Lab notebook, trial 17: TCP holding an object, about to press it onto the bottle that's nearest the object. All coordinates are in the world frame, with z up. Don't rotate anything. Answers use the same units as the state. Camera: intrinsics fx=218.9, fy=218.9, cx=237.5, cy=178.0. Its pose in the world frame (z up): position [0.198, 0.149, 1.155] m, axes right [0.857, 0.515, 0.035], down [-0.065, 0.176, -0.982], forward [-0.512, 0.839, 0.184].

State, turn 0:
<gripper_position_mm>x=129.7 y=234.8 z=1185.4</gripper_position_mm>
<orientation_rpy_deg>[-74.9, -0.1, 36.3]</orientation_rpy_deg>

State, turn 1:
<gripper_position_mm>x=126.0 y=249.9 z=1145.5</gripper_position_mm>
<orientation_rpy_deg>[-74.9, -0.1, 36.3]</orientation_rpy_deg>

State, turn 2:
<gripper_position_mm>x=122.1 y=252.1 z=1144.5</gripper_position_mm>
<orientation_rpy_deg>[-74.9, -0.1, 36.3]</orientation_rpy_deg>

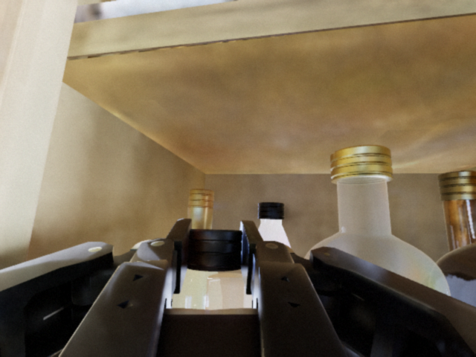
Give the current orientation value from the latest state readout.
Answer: [-74.9, -0.1, 36.3]
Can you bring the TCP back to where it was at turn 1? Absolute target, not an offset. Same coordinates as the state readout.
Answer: x=126.0 y=249.9 z=1145.5
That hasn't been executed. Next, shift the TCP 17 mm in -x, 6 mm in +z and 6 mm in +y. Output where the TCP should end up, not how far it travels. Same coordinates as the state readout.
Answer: x=105.1 y=258.1 z=1150.5
